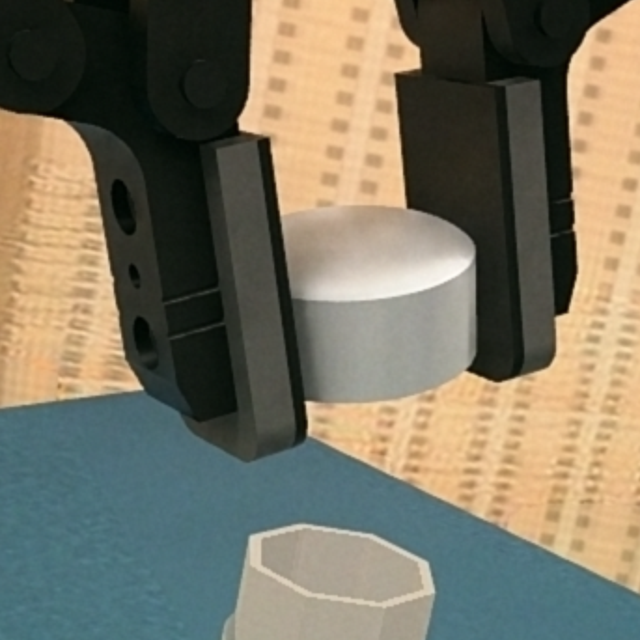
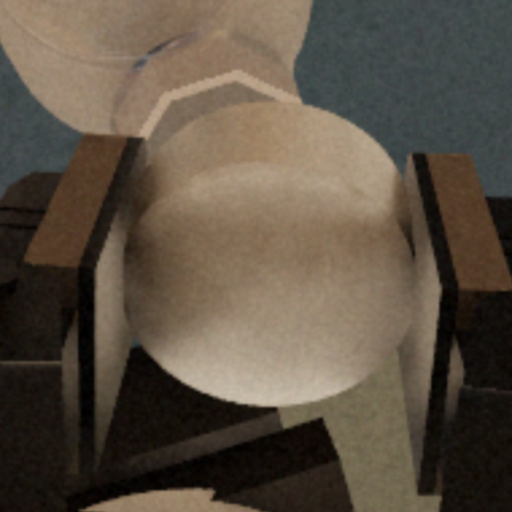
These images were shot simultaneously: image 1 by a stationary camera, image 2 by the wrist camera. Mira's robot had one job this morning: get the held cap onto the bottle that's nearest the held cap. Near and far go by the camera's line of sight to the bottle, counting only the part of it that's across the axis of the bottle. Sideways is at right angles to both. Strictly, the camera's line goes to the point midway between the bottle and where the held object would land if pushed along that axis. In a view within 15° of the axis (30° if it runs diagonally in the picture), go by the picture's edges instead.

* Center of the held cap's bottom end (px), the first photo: [354, 349]
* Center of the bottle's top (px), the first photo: [341, 563]
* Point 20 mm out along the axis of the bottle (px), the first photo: [371, 414]
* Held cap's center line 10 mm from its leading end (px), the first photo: [351, 275]
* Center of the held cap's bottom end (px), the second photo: [272, 224]
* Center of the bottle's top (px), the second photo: [222, 159]
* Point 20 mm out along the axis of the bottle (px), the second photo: [257, 240]
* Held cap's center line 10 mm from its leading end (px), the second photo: [269, 274]
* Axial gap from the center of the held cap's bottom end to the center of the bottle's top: 0.0264 m
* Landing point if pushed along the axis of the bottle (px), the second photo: [223, 116]
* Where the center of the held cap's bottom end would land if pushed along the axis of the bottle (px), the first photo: [316, 544]
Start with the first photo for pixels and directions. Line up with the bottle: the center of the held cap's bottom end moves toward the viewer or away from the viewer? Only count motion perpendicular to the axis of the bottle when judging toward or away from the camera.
Toward
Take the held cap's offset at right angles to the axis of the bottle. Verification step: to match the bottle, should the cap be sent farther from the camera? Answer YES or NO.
NO
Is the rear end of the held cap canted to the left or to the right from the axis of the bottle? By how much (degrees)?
12° left
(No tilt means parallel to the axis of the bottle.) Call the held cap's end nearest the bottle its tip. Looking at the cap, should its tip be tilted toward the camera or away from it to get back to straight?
toward
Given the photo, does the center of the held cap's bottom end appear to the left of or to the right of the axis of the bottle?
Left
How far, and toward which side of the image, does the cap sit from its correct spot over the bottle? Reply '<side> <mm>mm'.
left 3.6mm
